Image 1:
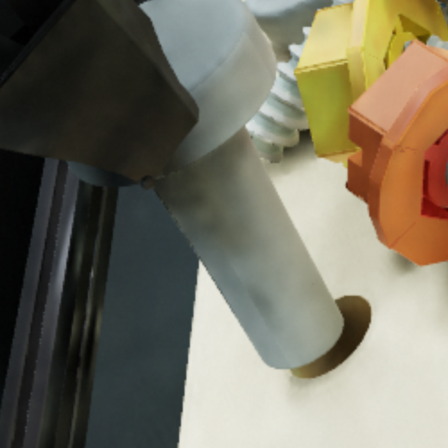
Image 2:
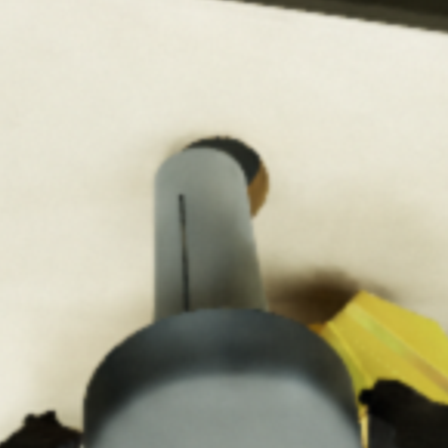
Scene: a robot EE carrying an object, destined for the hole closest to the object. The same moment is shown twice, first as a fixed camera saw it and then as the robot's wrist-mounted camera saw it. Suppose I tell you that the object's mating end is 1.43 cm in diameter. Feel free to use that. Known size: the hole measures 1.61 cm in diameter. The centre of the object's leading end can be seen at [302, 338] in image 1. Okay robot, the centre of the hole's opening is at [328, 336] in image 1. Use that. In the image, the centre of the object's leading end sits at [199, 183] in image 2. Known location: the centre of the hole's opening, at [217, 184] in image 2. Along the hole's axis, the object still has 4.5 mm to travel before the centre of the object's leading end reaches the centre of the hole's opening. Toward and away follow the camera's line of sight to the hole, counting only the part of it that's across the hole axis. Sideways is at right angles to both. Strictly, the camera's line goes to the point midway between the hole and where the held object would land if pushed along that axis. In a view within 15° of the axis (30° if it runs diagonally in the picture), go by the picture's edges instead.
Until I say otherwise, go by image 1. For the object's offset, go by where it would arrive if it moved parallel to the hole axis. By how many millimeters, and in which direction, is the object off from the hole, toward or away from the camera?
2.1 mm toward the camera
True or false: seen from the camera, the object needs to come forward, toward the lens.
False
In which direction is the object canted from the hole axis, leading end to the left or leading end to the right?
left
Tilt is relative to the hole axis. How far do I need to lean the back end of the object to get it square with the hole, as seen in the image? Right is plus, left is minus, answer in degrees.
-12.4°
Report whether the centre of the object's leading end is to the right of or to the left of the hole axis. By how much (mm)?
3.1 mm left
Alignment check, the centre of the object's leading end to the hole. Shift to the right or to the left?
right
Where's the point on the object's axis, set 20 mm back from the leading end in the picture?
[247, 242]
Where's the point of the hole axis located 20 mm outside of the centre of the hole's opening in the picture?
[249, 256]
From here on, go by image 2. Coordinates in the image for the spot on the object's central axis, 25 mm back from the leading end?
[208, 295]
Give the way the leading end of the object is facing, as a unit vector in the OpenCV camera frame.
[-0.04, -0.52, 0.86]
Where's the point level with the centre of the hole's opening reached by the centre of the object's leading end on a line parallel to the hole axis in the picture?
[197, 172]
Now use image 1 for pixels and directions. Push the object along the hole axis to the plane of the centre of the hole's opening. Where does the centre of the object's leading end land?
[319, 355]
